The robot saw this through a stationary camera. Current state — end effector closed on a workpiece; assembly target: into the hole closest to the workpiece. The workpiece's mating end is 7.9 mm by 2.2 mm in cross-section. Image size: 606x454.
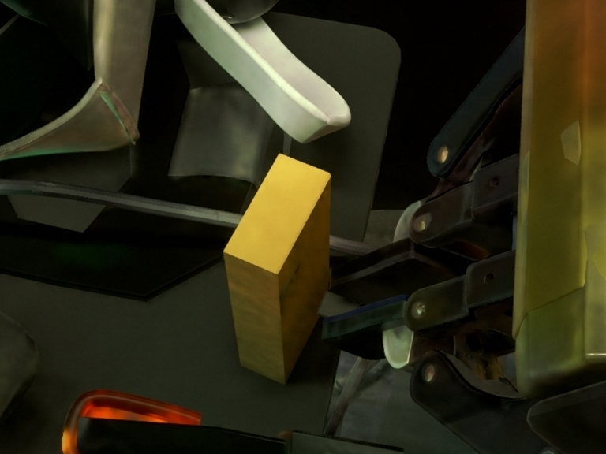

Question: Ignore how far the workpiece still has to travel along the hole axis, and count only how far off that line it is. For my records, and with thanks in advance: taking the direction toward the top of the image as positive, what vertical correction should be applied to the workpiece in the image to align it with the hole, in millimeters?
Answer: +3.1 mm
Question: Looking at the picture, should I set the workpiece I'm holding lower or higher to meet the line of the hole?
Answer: higher
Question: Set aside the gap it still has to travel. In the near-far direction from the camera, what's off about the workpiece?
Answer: It's too far from the camera.
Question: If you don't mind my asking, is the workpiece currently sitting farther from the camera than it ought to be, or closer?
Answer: farther
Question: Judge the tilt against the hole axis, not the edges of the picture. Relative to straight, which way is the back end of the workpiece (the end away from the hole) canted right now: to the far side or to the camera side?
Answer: Far side
